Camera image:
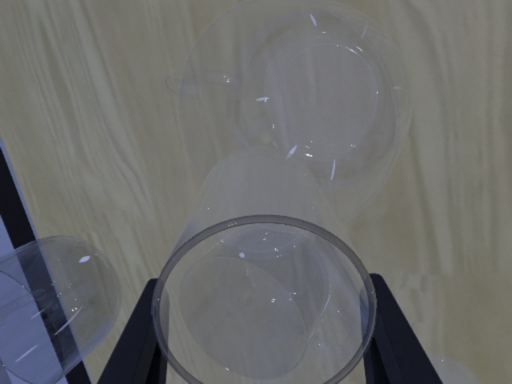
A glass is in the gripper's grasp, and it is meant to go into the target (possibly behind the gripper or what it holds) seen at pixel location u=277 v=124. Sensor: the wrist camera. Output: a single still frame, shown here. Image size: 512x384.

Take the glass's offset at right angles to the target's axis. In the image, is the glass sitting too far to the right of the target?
Yes

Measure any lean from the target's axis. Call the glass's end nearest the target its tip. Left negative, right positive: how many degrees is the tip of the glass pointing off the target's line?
-26°

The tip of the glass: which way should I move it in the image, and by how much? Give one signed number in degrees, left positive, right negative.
-26°

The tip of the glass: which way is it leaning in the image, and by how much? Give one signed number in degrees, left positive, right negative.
26°

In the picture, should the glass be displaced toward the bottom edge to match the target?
No

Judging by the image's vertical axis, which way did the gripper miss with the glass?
Down

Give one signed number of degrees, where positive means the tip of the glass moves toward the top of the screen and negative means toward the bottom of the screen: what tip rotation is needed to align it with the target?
3

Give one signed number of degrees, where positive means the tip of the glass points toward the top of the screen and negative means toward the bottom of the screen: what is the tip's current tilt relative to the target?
-3
